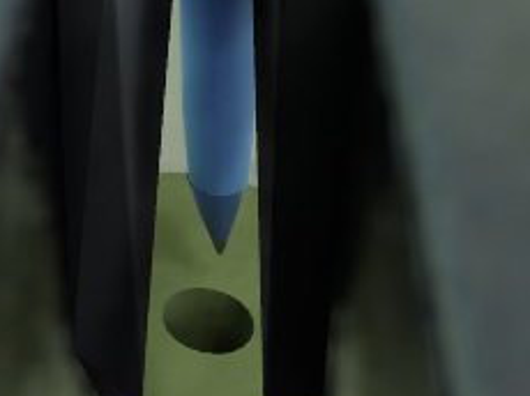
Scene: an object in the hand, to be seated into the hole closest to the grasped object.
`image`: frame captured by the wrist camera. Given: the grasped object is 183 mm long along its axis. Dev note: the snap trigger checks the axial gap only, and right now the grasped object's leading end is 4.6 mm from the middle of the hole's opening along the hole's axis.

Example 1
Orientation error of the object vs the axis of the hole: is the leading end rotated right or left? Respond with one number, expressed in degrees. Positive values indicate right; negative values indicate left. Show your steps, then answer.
Leading end at x=220, y=253
20 mm back along its center line: x=215, y=75
If it were straight, that would be at x=265, y=89
The difference has a component of 51.8 px left
At about 11.31 px/mm, that's 51.8 / 11.31 = 4.6 mm
Its tail end leans asin(4.6 / 20) = 13° that way, so its leading end points right
So: 13
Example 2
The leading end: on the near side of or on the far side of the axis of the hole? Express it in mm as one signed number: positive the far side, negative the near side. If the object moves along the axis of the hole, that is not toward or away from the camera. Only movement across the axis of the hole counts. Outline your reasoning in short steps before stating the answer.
Leading end at x=220, y=253, hole at x=208, y=320
Gap along the axis ≈ 4.6 mm
Pushed straight in, it lands at x=211, y=285
Its miss has a component of 34.1 px to the far side
Scale that way ≈ 6.99 px/mm
Offset = 34.1 / 6.99 = 4.9 mm
So: 4.9
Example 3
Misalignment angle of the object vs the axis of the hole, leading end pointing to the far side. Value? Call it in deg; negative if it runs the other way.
-2
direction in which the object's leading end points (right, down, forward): [0.01, 0.88, 0.47]
